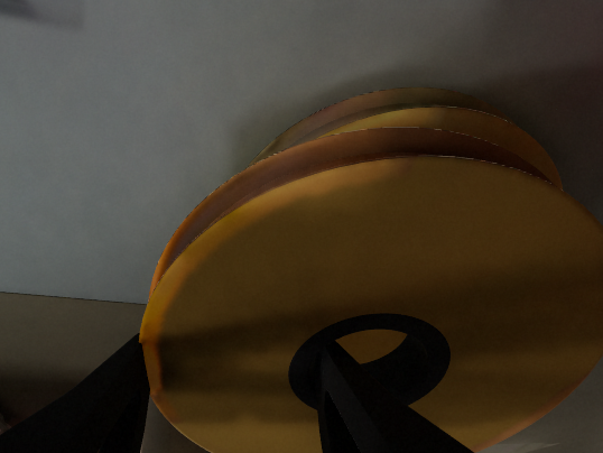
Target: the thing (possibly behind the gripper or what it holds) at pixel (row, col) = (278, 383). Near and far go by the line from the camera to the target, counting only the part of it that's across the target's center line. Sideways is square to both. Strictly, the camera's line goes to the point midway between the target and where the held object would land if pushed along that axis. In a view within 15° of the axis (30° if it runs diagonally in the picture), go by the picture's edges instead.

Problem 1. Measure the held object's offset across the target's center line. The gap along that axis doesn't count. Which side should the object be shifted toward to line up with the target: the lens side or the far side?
the far side
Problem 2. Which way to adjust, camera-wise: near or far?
Far.
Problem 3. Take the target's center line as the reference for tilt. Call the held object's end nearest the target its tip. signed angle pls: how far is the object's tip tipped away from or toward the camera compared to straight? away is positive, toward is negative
+7°
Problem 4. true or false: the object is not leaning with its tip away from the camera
false
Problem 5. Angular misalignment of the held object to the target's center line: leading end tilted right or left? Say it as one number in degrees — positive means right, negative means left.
1
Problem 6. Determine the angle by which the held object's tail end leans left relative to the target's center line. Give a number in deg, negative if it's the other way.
1
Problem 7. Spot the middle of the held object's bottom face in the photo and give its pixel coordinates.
(355, 328)
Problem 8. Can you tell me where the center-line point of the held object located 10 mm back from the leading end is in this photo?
(363, 354)
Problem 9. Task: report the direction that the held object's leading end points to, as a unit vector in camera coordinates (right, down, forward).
[-0.01, -0.61, 0.79]
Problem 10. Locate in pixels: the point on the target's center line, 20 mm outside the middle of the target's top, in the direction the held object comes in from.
(403, 321)
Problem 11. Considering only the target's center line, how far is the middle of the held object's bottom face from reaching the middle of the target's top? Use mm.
27.4 mm
